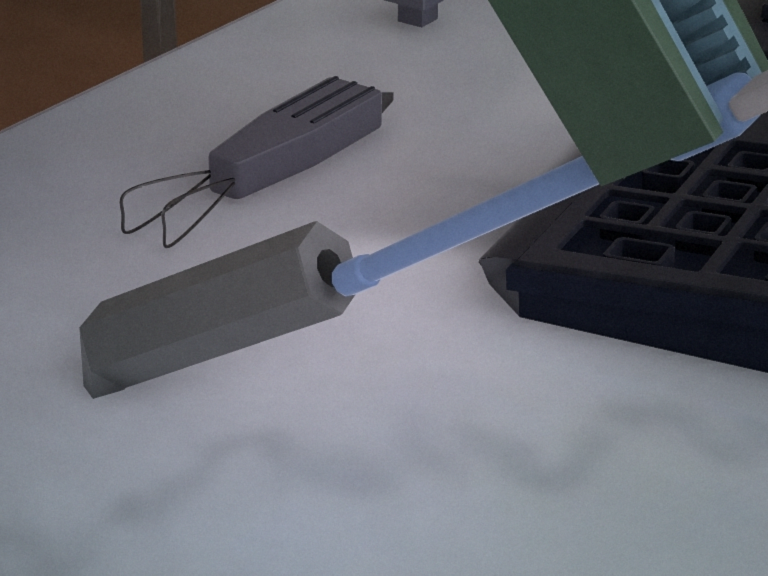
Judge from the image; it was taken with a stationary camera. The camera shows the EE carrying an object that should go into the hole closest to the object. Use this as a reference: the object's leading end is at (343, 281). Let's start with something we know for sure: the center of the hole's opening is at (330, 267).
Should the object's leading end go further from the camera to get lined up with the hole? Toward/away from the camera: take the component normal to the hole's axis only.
yes
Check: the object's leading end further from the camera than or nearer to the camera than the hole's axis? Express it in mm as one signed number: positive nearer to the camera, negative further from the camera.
3
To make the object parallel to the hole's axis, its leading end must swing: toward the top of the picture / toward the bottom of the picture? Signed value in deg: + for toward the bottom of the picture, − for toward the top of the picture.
-5
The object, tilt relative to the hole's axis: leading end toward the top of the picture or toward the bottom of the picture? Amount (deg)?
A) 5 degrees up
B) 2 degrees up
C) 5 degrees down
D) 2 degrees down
C
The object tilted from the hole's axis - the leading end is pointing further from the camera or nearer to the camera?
further
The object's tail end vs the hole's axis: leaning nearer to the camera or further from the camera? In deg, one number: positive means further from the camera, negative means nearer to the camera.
-8
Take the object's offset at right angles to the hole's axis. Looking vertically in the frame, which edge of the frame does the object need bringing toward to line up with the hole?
The top edge
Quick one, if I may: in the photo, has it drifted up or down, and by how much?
Down, 3 mm
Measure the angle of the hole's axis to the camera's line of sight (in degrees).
53 degrees
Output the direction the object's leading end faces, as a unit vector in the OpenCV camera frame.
[-0.66, 0.32, 0.68]
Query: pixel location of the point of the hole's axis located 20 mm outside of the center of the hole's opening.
(409, 239)
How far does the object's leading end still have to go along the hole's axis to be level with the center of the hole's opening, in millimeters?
4 mm
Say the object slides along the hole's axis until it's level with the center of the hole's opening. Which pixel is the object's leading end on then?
(328, 286)
